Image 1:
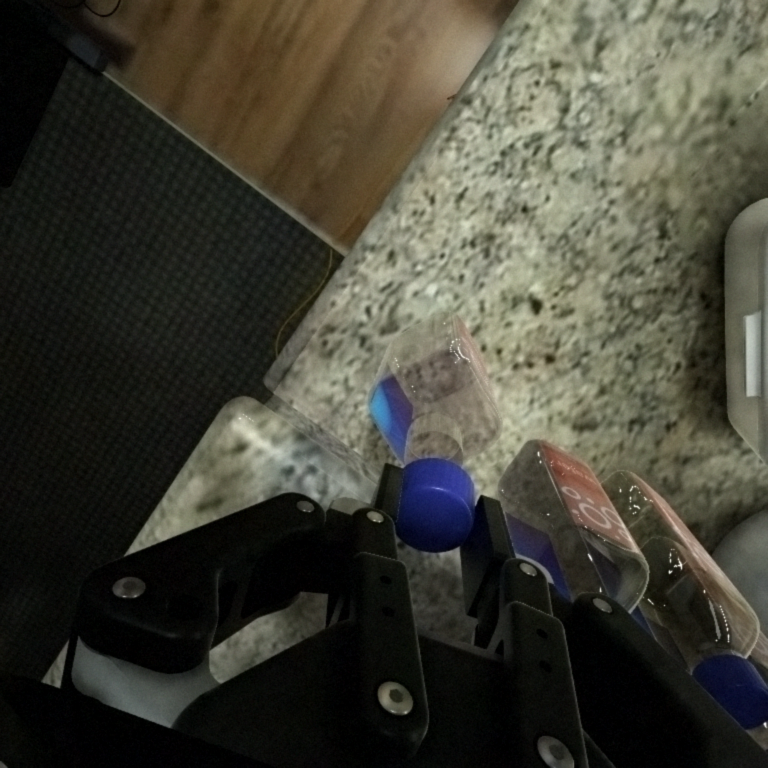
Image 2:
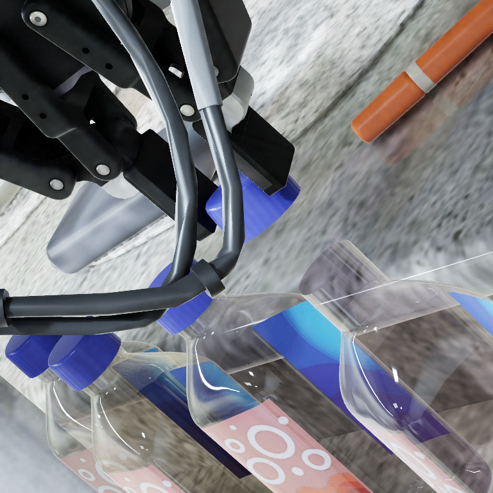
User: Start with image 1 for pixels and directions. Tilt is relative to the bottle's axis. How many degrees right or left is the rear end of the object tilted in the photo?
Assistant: 3.0° left.
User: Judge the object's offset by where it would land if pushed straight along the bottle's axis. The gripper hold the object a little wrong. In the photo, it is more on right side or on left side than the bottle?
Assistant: Right side
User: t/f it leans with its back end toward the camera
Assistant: false
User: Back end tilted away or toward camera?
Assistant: away
